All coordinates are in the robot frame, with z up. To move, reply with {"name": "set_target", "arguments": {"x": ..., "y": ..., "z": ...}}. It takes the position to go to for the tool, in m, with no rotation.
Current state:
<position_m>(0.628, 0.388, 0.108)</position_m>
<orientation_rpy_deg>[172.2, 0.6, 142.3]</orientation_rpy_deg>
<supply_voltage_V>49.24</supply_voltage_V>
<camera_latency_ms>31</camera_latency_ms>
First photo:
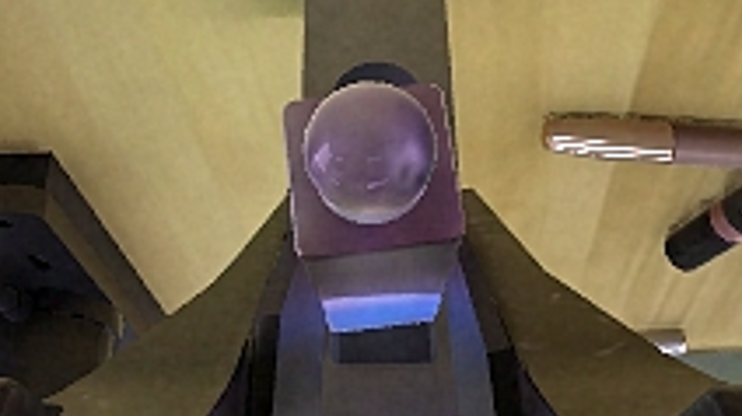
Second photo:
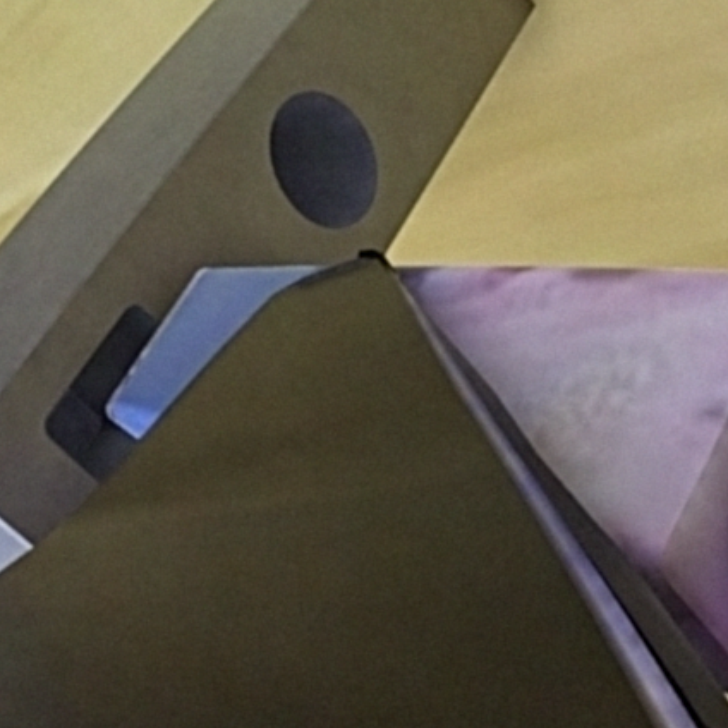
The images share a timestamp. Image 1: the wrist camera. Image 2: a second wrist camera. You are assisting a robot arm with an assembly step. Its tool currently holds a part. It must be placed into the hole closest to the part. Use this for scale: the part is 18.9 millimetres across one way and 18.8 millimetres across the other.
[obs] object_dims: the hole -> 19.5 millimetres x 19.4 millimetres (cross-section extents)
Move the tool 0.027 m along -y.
{"name": "set_target", "arguments": {"x": 0.628, "y": 0.361, "z": 0.108}}

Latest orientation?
[172.2, 0.6, 142.3]
